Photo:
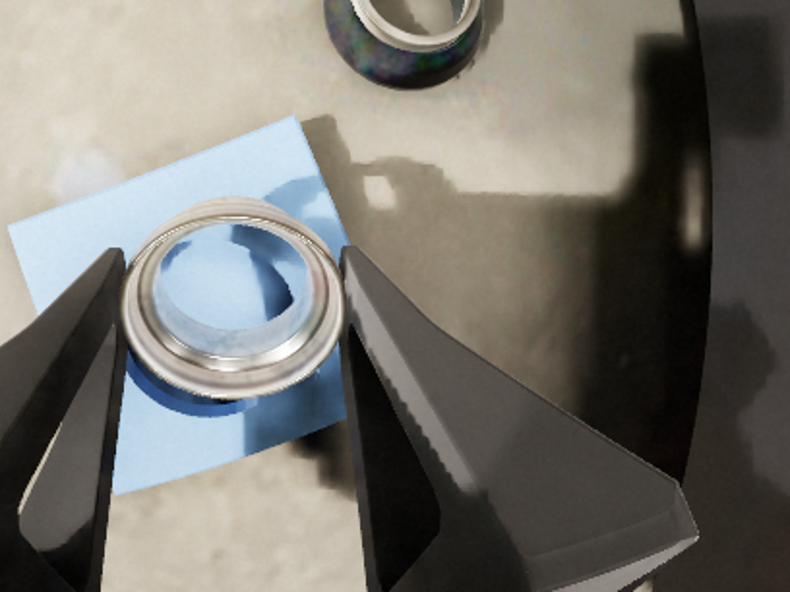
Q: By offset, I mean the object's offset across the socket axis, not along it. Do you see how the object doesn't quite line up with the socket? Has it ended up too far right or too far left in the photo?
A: It's ended up too far right.

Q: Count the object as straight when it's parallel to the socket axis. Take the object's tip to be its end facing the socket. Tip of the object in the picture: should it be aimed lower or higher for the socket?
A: lower

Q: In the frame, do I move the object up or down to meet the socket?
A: down

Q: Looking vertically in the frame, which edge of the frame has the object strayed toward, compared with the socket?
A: The top edge
